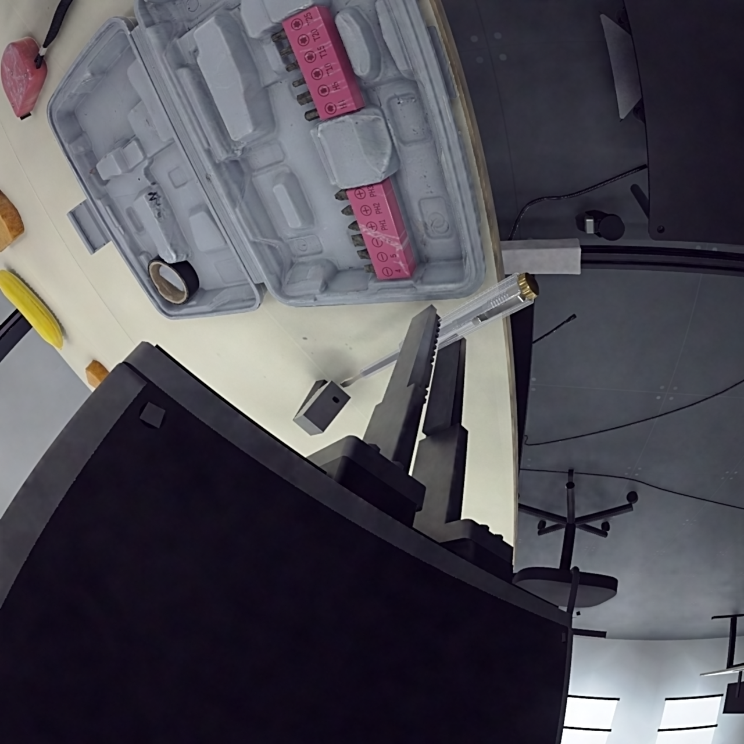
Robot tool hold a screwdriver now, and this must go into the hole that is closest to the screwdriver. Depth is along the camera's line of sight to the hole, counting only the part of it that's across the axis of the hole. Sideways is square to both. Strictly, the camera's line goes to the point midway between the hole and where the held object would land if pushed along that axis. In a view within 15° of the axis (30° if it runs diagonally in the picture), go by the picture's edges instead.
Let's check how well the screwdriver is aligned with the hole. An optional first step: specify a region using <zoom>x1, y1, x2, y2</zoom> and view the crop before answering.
<zoom>300, 320, 400, 420</zoom>
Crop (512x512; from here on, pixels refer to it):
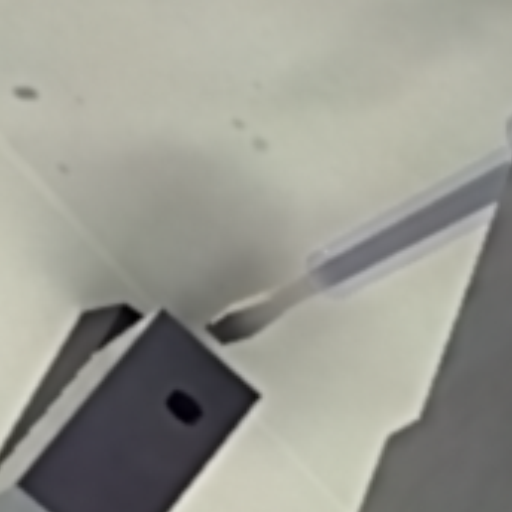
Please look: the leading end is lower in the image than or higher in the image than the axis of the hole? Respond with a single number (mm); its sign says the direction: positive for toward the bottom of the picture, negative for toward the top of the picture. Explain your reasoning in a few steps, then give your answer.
Leading end at (214, 335), hole at (184, 407)
Gap along the axis ≈ 15.8 mm
Pushed straight in, it lands at (179, 357)
Its miss has a component of 46.8 px toward the top of the picture
Scale that way ≈ 7.91 px/mm
Offset = 46.8 / 7.91 = 5.9 mm
Answer: -5.9
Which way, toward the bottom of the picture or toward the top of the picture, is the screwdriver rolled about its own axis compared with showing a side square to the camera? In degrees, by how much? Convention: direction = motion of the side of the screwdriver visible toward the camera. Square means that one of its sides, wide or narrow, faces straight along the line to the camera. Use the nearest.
Down, 22 degrees
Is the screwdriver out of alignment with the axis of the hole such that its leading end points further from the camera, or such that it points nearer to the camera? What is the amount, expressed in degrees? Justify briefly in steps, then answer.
Leading end at (214, 335)
50 mm back along its center line: (483, 191)
If it were straight, that would be at (361, 246)
The difference has a component of 145.1 px further from the camera
At about 9.19 px/mm, that's 145.1 / 9.19 = 15.8 mm
Its tail end leans asin(15.8 / 50) = 18° that way, so its leading end points nearer to the camera
Answer: Nearer, 18 degrees
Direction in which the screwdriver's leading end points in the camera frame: [-0.60, 0.32, 0.74]
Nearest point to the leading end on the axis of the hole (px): (219, 389)
